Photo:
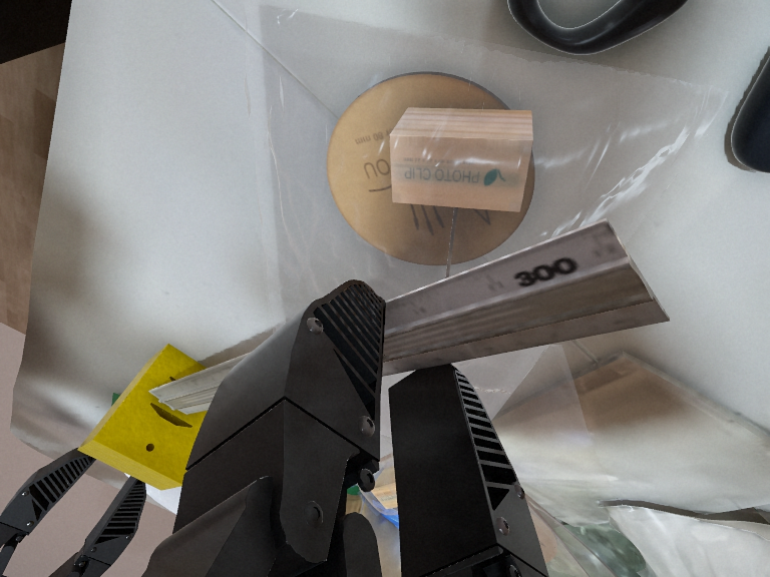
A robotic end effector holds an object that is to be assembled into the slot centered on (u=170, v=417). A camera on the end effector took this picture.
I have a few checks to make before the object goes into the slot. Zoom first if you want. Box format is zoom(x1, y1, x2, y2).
zoom(120, 320, 250, 450)
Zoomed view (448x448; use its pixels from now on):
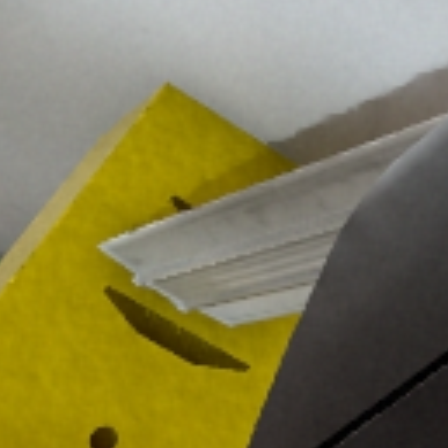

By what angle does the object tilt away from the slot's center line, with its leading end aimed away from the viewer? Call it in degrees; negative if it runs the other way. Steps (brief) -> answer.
If it were straight, the object would be seen about 20° from end-on
It's seen about 16° from end-on
Its back end leans 20 - 16 = 4° toward the viewer, so its leading end points away from the viewer
So: 4

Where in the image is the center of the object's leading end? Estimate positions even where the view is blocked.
[163, 290]

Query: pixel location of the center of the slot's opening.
[172, 337]

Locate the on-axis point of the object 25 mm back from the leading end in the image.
[203, 279]

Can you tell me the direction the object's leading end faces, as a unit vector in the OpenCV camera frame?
[-0.68, 0.28, 0.68]

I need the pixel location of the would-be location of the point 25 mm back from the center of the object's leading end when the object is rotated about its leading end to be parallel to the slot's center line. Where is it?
[207, 264]

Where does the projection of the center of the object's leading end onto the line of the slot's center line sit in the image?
[176, 335]

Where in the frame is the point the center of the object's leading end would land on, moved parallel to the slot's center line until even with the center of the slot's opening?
[159, 292]
